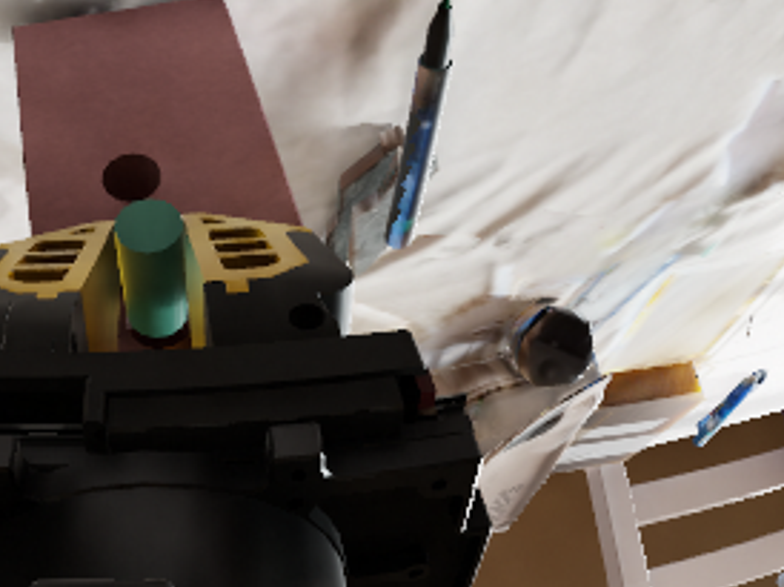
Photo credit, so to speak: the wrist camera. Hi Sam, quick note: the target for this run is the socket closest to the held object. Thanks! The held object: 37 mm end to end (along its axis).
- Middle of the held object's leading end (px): (157, 312)
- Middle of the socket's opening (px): (159, 318)
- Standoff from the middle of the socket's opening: 4.2 mm
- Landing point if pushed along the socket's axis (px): (158, 319)
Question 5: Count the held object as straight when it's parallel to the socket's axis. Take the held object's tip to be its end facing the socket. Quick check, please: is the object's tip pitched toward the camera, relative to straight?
Yes
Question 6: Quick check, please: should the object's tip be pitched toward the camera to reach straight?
No
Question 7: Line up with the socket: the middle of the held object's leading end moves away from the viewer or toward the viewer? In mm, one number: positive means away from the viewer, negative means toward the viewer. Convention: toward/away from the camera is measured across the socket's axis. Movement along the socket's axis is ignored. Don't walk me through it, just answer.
+0.3
